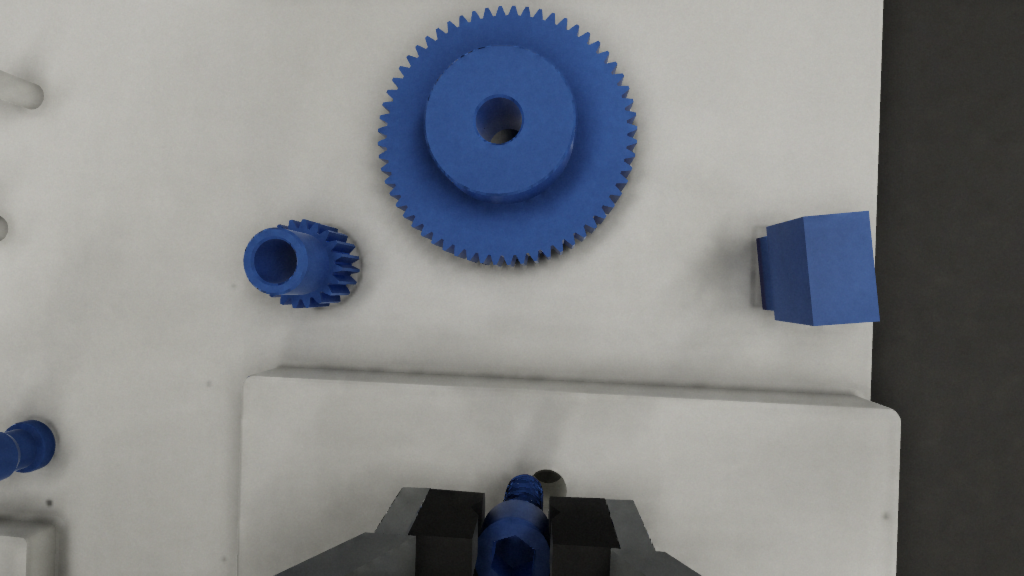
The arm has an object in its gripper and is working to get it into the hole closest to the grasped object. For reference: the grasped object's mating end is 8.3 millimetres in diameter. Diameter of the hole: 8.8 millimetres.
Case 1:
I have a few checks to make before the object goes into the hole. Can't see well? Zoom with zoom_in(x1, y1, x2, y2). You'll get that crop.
zoom_in(430, 406, 600, 576)
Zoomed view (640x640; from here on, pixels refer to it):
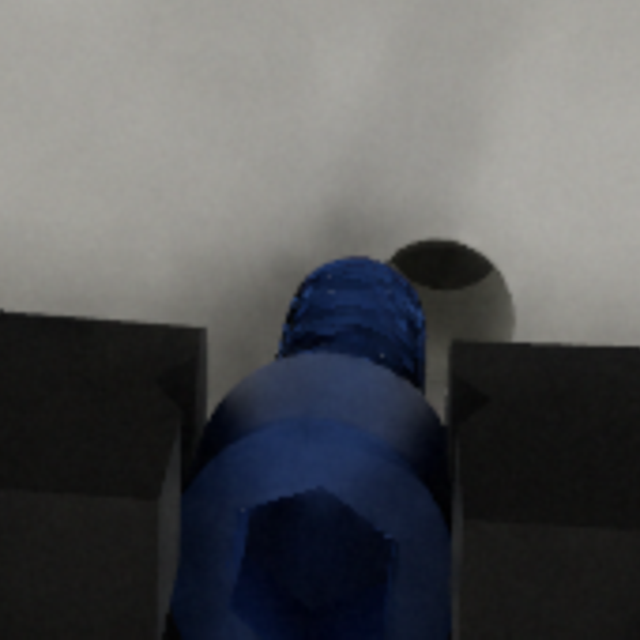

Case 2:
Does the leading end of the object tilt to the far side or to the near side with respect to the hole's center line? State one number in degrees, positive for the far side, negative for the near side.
+4

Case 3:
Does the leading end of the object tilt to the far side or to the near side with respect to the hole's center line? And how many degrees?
4° to the far side

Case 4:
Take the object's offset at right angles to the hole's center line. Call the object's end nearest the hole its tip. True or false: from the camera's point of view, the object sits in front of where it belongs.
True

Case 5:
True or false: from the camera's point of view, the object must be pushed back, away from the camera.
True
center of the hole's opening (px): (439, 314)
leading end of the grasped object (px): (357, 324)
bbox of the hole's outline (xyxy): [367, 241, 511, 387]
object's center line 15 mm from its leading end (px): (335, 435)
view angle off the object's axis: 20°
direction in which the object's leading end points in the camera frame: [0.10, 0.07, 0.99]
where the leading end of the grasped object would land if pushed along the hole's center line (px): (362, 293)
